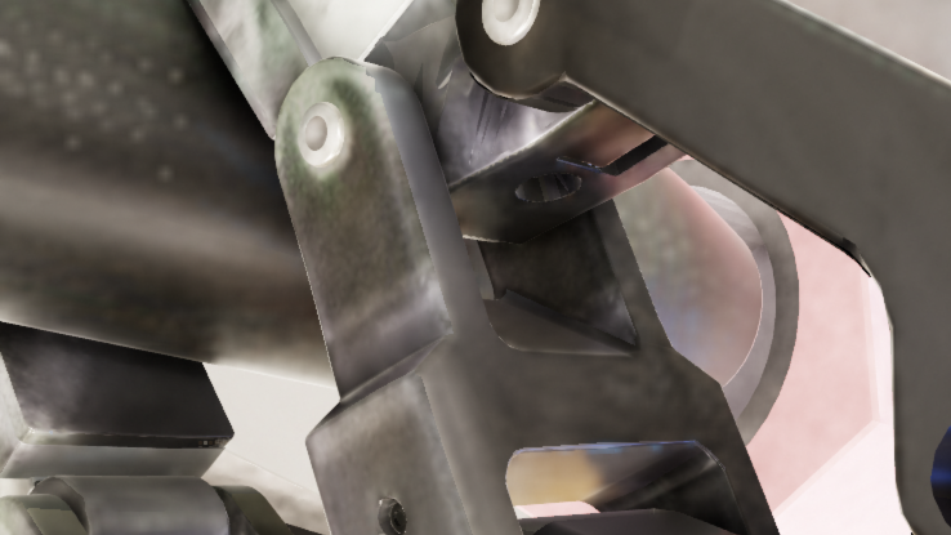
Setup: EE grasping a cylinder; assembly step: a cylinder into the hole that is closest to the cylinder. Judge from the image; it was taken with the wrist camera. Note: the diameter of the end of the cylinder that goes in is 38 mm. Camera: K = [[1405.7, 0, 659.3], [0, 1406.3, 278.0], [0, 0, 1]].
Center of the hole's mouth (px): x=661, y=324
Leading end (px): x=695, y=315
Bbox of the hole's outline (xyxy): [560, 186, 774, 468]
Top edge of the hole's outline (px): x=700, y=186
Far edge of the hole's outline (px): x=567, y=297
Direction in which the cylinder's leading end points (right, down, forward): [0.66, 0.22, 0.72]
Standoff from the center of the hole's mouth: 4.3 mm
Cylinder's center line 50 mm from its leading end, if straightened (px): x=405, y=230
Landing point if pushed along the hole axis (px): x=715, y=321
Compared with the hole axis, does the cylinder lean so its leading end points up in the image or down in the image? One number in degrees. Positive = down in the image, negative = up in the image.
1
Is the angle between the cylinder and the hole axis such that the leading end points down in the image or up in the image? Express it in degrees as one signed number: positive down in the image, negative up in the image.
1
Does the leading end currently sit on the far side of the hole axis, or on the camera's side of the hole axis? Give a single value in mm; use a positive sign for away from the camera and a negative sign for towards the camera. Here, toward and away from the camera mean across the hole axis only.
-9.8
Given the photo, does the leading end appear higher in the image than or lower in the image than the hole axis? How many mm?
Higher, 2.5 mm
